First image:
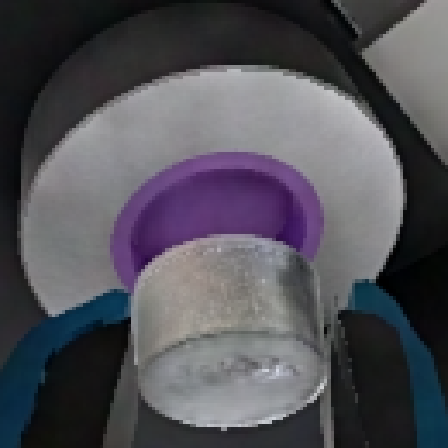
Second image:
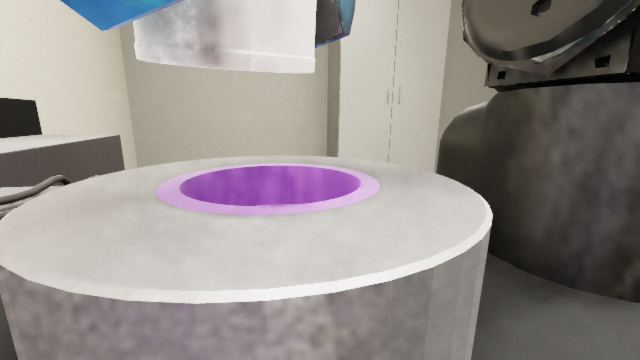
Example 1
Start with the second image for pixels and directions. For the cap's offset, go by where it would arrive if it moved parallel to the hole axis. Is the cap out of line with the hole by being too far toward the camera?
No
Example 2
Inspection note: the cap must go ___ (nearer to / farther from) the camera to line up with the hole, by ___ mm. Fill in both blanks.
Nearer to, 3.0 mm
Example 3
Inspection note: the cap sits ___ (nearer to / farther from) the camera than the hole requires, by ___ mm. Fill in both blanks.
Farther from, 3.0 mm
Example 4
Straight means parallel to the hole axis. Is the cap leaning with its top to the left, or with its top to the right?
Top to the right
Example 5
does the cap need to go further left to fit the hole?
no
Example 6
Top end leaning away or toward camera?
toward
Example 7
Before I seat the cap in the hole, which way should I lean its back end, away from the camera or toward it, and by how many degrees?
Away from the camera, by 11 degrees.
